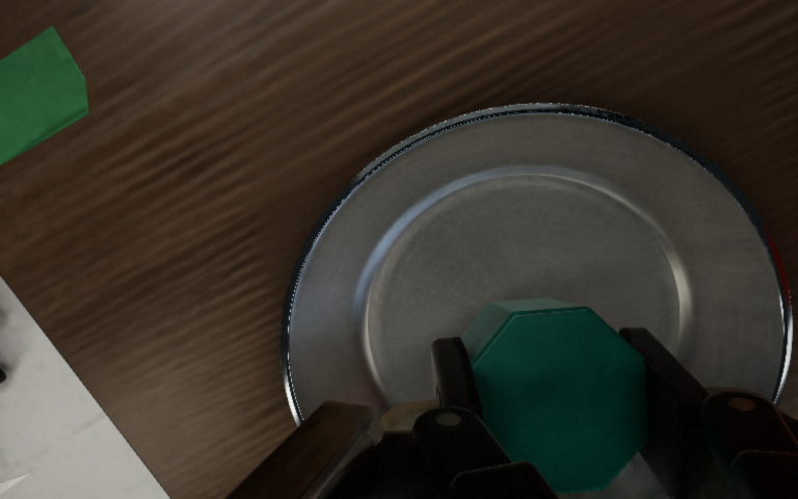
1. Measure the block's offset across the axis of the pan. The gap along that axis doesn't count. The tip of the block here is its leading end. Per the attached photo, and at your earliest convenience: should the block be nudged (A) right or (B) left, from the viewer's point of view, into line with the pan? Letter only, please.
A
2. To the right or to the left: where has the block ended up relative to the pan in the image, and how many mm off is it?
To the left, 2.2 mm
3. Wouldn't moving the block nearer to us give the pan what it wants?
No
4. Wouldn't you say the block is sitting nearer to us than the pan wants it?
Yes
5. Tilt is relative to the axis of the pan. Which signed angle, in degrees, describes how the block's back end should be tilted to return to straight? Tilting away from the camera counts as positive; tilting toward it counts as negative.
+17°
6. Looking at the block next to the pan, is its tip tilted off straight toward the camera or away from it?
Its tip is tilted off away from the camera.
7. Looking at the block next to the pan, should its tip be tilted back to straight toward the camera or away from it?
Its tip should be tilted back toward the camera.
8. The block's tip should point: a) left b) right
b
